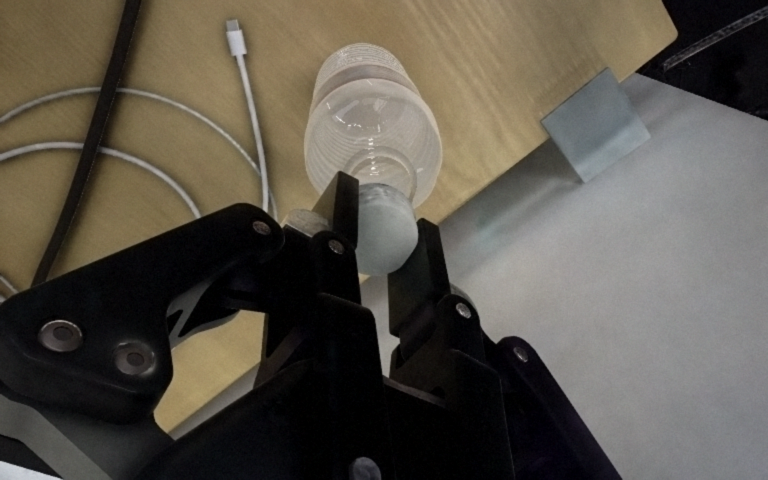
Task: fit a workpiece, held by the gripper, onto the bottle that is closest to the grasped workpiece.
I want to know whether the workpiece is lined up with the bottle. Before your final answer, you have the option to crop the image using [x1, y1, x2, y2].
[310, 140, 470, 300]
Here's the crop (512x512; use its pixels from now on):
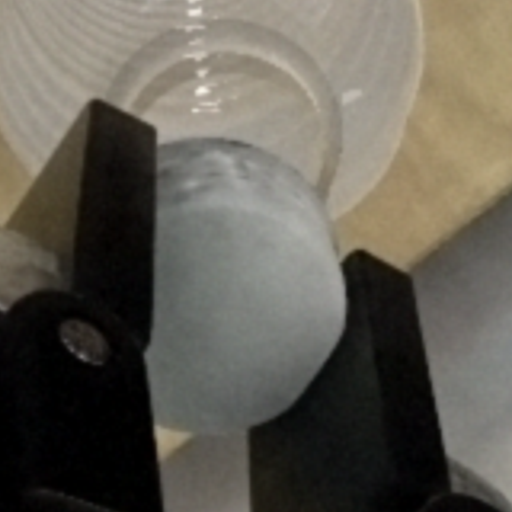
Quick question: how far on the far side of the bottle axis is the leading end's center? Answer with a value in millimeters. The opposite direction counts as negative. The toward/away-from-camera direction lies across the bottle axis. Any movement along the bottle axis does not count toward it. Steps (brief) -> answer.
Leading end at (200, 268), bottle at (222, 151)
Gap along the axis ≈ 34.9 mm
Pushed straight on, it lands at (184, 142)
Its miss has a component of 14.9 px towards the camera
Scale that way ≈ 7.62 px/mm
Offset = 14.9 / 7.62 = 2.0 mm
Final answer: -2.0
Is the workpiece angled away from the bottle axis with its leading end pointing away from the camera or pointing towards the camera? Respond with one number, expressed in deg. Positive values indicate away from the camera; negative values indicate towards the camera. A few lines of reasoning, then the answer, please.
If it were straight, the workpiece would be seen about 26° from end-on
It's seen about 26° from end-on
Its rear end leans 26 - 26 = 0°
Final answer: 0
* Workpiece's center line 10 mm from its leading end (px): (211, 311)
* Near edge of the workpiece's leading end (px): (179, 139)
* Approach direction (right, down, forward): [-0.08, -0.47, 0.88]
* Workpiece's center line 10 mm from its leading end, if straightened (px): (206, 314)
